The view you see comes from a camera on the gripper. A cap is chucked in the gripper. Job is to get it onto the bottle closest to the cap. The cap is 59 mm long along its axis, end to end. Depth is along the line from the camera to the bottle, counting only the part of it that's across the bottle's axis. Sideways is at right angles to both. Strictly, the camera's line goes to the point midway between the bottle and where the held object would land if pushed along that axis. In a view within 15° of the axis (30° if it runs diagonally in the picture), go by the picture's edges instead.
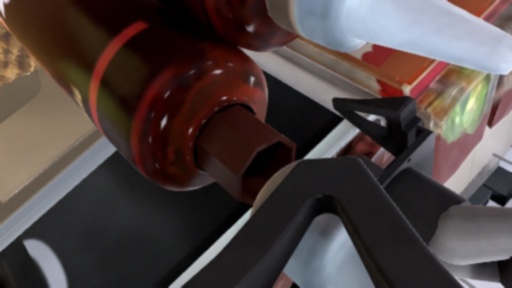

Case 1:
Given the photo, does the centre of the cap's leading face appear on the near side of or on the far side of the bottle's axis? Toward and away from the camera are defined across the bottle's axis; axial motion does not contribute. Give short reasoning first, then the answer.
Leading end at [291, 205], bottle at [267, 172]
Gap along the axis ≈ 11.0 mm
Pushed straight on, it lands at [264, 182]
Its miss has a component of 4.3 px to the far side
Scale that way ≈ 1.96 px/mm
Offset = 4.3 / 1.96 = 2.2 mm
Final answer: far side
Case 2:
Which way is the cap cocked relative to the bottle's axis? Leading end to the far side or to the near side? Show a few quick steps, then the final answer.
If it were straight, the cap would be seen about 62° from end-on
It's seen about 53° from end-on
Its back end leans 62 - 53 = 9° to the near side, so its leading end points to the far side
Final answer: far side
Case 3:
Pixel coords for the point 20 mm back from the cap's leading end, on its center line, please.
[346, 250]
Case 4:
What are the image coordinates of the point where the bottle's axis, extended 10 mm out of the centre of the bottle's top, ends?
[292, 192]
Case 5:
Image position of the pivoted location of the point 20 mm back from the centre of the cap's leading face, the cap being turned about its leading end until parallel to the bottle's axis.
[350, 254]
